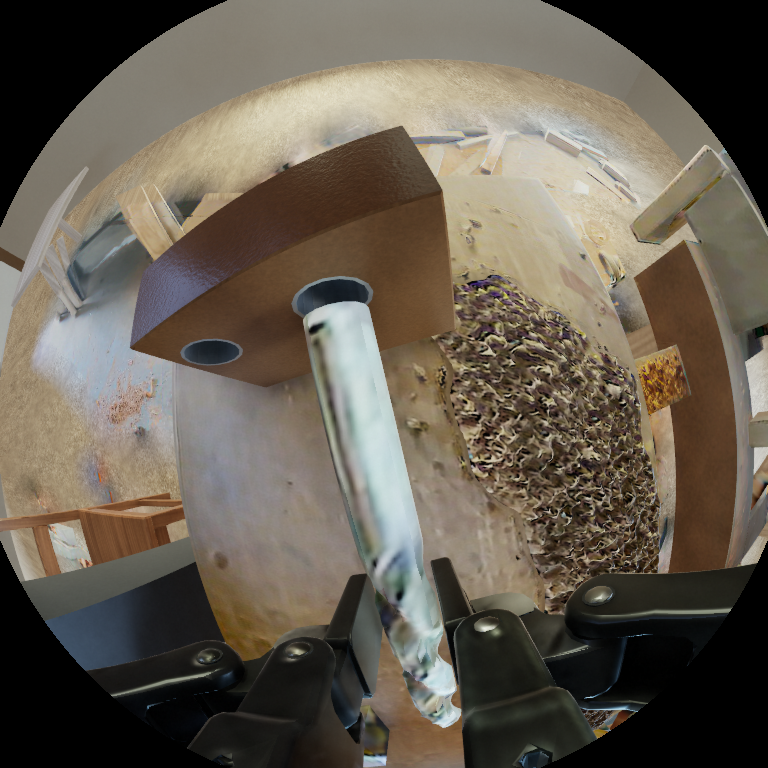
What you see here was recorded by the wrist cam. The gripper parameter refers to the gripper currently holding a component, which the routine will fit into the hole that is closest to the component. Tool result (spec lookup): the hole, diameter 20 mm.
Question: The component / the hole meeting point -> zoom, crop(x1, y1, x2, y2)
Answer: crop(140, 220, 490, 570)
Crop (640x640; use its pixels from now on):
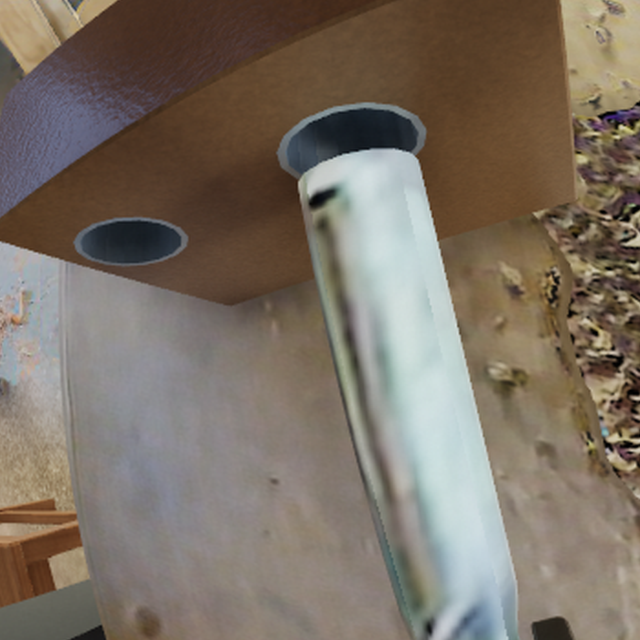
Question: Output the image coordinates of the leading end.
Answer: (358, 174)
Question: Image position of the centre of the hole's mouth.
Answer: (352, 148)
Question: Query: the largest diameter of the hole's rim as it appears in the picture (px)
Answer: 134
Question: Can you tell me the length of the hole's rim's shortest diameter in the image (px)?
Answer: 69
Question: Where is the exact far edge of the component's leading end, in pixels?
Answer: (361, 193)
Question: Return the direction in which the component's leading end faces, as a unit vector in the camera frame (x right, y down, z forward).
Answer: [-0.23, -0.97, 0.08]
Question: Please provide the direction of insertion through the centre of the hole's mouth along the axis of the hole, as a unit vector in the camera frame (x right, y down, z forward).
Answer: [-0.21, -0.95, 0.22]
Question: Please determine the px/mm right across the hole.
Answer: 6.6
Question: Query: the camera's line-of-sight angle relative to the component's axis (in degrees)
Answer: 70
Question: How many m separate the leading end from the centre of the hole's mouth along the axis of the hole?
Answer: 0.005 m
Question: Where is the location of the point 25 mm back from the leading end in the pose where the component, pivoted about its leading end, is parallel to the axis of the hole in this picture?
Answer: (389, 342)
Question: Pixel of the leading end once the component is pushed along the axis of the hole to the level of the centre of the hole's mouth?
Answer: (353, 146)
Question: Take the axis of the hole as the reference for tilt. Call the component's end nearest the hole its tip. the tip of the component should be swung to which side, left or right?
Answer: right
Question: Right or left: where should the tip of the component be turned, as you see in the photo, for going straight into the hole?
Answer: right
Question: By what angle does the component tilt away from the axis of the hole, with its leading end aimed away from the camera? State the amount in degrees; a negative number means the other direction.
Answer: -8
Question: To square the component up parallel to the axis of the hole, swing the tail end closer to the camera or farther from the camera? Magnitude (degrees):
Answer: 8 degrees closer
